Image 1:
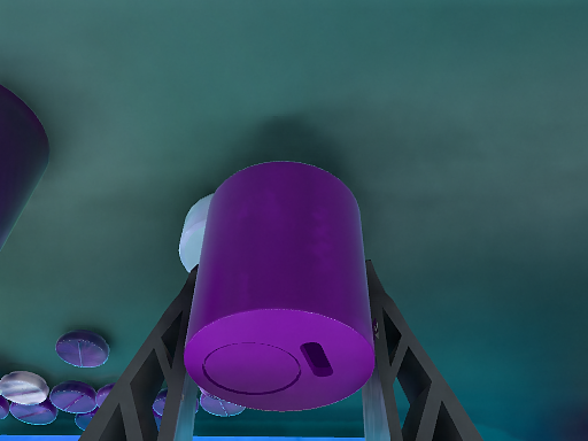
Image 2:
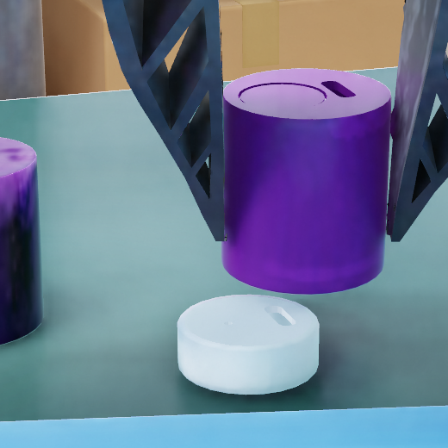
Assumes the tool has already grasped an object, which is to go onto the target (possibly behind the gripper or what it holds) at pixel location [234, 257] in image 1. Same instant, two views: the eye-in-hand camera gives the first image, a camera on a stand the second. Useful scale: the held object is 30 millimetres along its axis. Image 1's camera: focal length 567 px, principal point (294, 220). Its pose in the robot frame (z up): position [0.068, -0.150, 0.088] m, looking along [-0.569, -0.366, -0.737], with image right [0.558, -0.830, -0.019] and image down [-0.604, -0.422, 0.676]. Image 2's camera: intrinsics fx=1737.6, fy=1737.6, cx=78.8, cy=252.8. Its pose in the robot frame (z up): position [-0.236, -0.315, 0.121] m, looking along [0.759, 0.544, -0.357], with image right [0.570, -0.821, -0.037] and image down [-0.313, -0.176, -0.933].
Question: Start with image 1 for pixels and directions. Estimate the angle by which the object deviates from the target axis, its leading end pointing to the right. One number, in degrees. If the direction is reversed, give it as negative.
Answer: -1

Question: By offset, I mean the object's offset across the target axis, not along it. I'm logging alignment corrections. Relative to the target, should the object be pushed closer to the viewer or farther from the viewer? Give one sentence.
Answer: It should be pushed farther from the viewer.

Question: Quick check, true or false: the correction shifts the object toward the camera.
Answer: False

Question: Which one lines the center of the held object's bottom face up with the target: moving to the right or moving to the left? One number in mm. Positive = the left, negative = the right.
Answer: 8.7

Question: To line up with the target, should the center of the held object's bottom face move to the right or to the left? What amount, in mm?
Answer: left, 8.7 mm

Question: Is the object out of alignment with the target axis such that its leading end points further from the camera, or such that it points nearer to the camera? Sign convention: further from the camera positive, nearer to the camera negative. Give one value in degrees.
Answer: -2

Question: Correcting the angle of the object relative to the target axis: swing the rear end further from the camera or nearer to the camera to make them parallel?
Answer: nearer
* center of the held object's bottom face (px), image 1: (284, 219)
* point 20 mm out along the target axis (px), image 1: (224, 338)
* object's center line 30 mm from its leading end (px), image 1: (279, 366)
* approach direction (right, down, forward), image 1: [0.02, -0.68, 0.74]
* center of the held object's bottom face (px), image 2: (302, 262)
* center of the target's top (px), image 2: (247, 320)
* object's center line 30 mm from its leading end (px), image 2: (306, 92)
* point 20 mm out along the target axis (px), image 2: (247, 204)
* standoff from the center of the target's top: 4.2 mm
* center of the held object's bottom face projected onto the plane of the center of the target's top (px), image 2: (302, 285)
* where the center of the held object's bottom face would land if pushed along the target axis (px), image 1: (284, 204)
